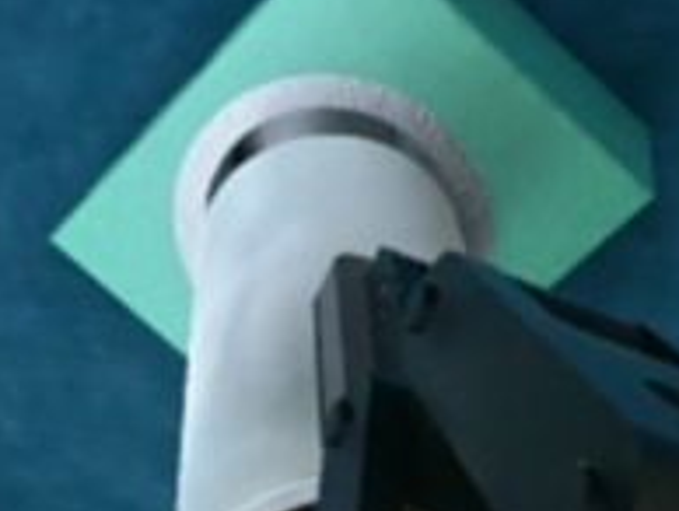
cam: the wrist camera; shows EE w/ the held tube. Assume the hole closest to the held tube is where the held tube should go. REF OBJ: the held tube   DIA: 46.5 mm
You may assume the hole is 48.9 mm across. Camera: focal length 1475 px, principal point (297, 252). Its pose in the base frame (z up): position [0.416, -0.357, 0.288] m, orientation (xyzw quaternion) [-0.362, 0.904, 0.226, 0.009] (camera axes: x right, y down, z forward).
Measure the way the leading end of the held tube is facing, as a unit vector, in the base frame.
[0.19, 0.10, -0.98]
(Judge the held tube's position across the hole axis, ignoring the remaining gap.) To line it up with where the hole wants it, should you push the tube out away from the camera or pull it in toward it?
Push out
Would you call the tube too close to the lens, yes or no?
Yes
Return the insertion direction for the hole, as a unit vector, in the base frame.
[0.00, 0.00, -1.00]
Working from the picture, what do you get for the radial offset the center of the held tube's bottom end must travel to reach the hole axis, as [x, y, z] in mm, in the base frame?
[0.2, 3.5, 0.0]
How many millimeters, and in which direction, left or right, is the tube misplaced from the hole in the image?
1.5 mm, right
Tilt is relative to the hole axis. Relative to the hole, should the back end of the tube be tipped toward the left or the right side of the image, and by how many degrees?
Toward the left side, 12 degrees
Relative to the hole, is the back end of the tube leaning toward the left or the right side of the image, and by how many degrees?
Toward the right side, 12 degrees
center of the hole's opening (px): (331, 230)
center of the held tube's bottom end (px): (329, 257)
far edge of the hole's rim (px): (289, 336)
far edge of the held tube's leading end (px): (287, 364)
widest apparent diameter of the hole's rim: 261 px
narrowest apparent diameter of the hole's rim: 234 px
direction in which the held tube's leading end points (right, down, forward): [-0.02, -0.45, 0.89]
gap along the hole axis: 17.3 mm
